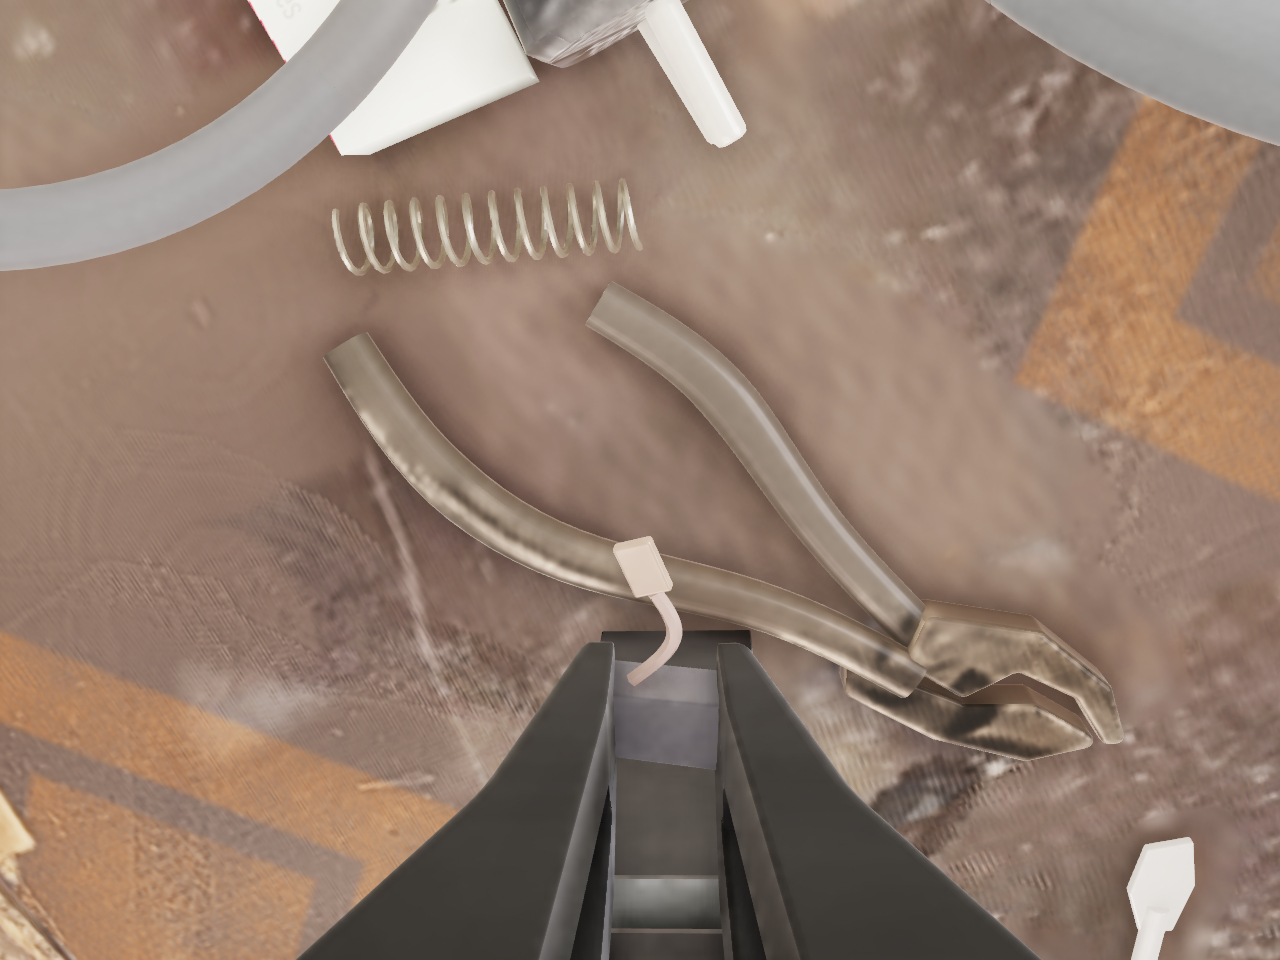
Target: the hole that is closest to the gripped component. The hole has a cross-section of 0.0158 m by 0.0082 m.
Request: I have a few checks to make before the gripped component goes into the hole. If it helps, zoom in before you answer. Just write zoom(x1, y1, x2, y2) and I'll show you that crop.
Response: zoom(260, 330, 890, 960)
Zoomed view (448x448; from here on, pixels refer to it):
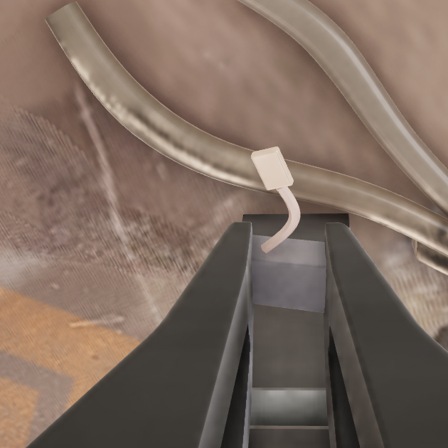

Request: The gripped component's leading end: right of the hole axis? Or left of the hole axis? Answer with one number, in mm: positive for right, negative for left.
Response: -0.3

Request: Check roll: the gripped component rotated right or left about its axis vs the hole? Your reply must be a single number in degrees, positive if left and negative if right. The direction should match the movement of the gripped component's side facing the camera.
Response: 8

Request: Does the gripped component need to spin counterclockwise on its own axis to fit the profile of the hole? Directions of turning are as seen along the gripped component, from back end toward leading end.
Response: yes

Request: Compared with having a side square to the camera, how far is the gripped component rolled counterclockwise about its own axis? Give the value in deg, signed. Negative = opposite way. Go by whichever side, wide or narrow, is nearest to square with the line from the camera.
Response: -11

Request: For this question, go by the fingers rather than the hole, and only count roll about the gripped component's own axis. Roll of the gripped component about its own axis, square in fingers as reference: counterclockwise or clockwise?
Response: clockwise

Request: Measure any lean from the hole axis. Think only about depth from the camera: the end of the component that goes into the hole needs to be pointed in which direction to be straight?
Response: Toward the camera

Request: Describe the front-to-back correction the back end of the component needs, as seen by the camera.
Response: Leaning away from the camera

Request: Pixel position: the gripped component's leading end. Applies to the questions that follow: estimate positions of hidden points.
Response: (289, 296)

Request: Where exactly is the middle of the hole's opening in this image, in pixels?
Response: (294, 407)

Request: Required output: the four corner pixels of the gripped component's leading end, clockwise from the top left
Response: (252, 279), (331, 288), (327, 314), (246, 304)

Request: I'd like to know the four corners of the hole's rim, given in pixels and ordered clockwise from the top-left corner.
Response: (247, 390), (341, 390), (344, 426), (243, 425)

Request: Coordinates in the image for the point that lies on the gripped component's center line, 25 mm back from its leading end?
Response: (283, 171)

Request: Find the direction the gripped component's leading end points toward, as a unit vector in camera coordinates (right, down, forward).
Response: [0.04, 0.81, 0.58]

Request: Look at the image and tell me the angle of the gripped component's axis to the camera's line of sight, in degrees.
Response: 41°

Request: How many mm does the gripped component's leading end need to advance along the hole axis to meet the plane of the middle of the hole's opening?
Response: 21.0 mm

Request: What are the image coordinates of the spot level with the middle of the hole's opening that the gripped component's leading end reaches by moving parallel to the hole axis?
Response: (292, 408)
